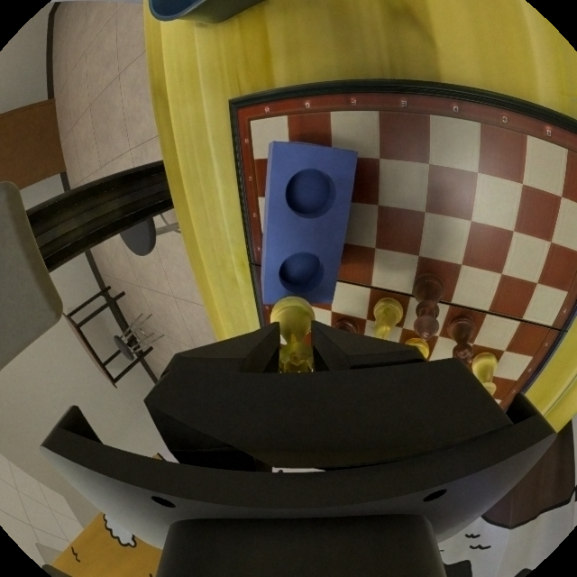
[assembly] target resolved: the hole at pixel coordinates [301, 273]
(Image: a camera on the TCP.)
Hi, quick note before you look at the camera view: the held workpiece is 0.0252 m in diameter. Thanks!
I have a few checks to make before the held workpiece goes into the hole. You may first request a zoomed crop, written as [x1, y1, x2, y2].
[190, 200, 400, 410]
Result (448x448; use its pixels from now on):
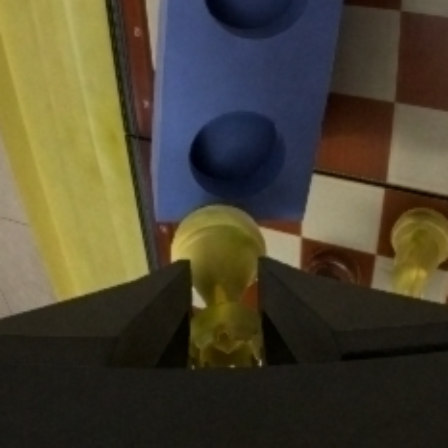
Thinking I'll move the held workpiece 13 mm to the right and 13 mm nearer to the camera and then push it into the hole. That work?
Not yet. Tilt the held workpiece's tail end 6.0° to the right, pivoting on its leading end. Then make that move, and push it straight in.
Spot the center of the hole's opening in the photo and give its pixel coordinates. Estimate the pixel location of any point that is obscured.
(238, 156)
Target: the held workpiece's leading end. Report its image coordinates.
(217, 238)
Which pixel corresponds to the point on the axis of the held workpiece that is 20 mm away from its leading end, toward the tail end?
(221, 288)
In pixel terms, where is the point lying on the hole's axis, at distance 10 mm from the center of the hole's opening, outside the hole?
(244, 173)
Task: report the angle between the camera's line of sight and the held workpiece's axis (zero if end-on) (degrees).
38.0
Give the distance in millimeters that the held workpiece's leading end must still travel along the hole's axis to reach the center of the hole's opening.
17 mm
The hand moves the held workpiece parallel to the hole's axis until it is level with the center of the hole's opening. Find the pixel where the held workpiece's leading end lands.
(208, 205)
